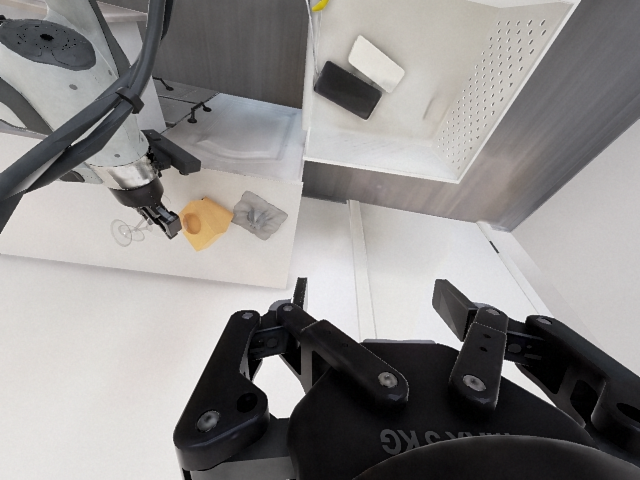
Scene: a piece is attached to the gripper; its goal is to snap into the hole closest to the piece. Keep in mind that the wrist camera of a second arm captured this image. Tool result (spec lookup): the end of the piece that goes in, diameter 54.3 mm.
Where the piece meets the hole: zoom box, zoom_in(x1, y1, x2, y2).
zoom_in(100, 150, 210, 260)
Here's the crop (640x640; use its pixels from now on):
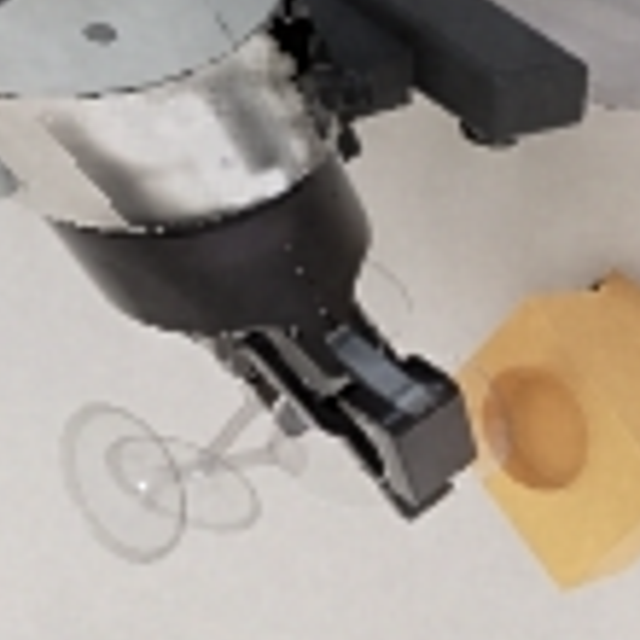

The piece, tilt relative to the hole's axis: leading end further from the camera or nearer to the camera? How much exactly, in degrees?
1° nearer

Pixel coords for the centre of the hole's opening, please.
[534, 428]

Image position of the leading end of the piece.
[462, 416]

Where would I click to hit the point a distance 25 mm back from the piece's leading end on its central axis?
[408, 427]

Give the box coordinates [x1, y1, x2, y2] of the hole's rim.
[482, 364, 588, 491]

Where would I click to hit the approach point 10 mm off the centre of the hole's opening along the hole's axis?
[515, 432]

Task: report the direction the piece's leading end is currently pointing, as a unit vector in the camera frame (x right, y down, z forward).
[0.29, -0.24, 0.93]

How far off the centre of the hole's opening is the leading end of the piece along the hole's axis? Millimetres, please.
Unclear at this size: probably 0 to 33 mm. A closer look would settle it.

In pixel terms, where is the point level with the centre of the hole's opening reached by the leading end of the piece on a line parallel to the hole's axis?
[497, 410]

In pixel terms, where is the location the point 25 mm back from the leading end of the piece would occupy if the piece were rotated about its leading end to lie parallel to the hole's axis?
[409, 426]

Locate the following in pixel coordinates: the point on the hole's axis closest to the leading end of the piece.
[500, 435]
